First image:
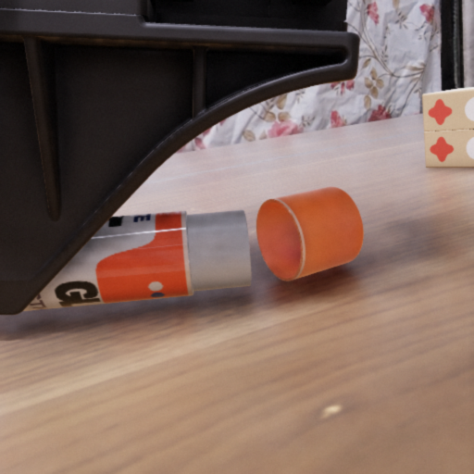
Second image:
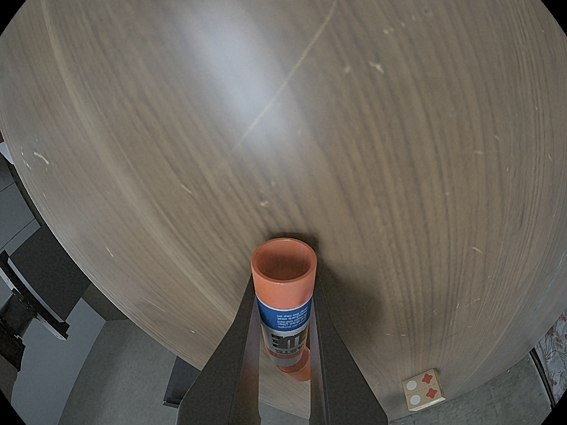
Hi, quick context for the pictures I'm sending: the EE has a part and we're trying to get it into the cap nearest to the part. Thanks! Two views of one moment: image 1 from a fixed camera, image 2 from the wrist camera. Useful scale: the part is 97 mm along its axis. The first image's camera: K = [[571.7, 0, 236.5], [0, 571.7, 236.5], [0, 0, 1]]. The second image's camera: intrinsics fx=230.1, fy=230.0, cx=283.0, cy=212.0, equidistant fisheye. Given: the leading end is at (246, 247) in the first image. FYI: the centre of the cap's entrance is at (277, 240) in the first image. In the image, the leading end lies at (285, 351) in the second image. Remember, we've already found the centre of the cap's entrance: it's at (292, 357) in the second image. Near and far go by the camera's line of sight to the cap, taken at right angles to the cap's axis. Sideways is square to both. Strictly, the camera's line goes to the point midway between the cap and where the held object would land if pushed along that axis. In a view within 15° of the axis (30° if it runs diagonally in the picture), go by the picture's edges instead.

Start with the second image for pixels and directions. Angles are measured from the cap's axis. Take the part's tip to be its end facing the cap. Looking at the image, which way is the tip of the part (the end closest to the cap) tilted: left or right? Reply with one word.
left
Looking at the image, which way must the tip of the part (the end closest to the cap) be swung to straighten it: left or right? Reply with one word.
right
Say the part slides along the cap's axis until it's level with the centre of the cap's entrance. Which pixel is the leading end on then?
(292, 357)
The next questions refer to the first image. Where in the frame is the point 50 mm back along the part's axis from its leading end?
(86, 261)
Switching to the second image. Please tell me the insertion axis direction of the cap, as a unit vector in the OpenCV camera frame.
[0.43, 0.79, 0.44]
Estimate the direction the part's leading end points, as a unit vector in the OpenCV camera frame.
[0.01, 0.84, 0.54]
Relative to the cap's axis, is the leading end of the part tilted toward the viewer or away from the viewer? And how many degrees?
Away, 19 degrees
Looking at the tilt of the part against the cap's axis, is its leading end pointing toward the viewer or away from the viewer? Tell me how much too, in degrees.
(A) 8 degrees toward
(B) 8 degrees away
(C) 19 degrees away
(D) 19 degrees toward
C
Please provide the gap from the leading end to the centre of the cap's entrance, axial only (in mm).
12 mm
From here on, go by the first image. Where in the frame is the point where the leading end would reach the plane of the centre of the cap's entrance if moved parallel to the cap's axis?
(277, 239)
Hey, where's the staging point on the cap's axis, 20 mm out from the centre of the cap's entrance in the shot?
(223, 254)
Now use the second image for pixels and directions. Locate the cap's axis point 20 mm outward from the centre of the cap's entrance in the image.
(280, 346)
